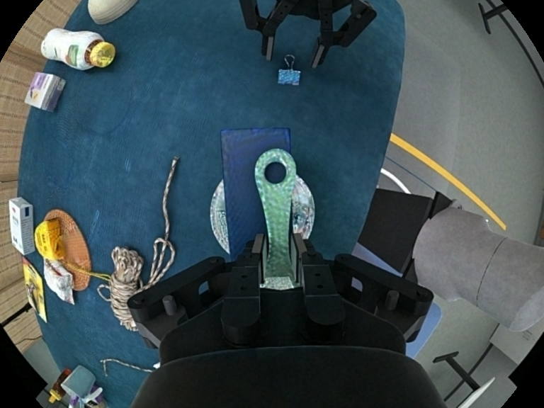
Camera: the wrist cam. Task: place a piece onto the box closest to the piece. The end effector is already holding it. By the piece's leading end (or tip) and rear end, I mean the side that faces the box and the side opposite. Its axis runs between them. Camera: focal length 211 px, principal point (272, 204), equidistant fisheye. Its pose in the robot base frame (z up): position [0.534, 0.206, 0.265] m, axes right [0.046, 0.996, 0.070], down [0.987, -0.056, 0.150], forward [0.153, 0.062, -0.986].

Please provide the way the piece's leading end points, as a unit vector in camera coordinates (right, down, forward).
[-0.04, -0.13, 0.99]

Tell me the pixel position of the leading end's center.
(278, 255)

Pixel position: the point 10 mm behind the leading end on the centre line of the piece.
(279, 260)

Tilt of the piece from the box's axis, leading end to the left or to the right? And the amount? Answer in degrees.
1° right

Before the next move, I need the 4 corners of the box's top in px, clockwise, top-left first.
(219, 129), (290, 125), (294, 308), (236, 312)

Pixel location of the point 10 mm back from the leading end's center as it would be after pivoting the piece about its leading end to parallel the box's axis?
(279, 260)

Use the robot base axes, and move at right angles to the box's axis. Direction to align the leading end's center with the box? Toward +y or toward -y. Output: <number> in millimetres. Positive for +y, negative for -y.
-13.0

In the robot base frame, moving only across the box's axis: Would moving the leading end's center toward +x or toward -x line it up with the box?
-x

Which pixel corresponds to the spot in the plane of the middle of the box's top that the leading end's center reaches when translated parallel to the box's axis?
(277, 253)

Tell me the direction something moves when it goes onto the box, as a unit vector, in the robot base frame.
[0.00, 0.00, -1.00]

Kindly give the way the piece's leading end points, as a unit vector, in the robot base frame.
[0.02, 0.03, -1.00]

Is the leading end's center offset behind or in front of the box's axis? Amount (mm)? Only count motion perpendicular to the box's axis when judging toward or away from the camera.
22.6 mm behind

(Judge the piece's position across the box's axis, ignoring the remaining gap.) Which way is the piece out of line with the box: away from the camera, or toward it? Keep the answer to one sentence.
It is out of line away from the camera.

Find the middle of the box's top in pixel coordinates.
(259, 229)

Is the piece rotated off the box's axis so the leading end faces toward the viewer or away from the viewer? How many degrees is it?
1° away
